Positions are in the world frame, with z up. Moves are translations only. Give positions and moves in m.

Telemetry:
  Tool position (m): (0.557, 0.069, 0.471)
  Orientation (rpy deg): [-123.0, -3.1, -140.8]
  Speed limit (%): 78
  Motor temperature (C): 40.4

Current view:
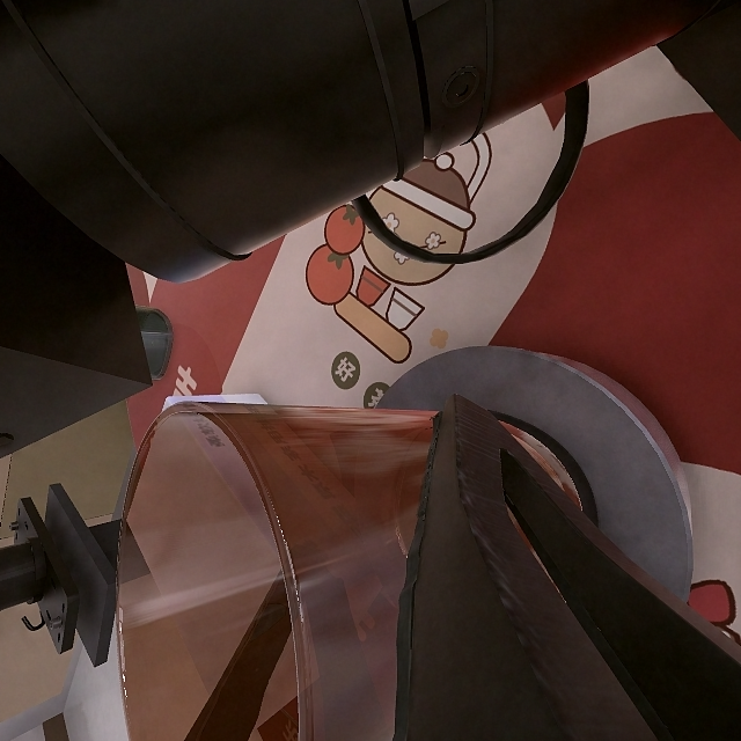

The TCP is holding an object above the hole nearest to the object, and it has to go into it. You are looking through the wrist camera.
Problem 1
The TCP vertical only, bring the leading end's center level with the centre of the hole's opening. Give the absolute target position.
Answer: (0.557, 0.069, 0.467)

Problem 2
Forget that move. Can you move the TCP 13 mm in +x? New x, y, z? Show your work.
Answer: Now at (0.557, 0.069, 0.471)
Move by (0.013, 0.000, 0.000)
x: 0.557 + 0.013 = 0.570
y: 0.069 + 0.000 = 0.069
z: 0.471 + 0.000 = 0.471
Answer: (0.570, 0.069, 0.471)
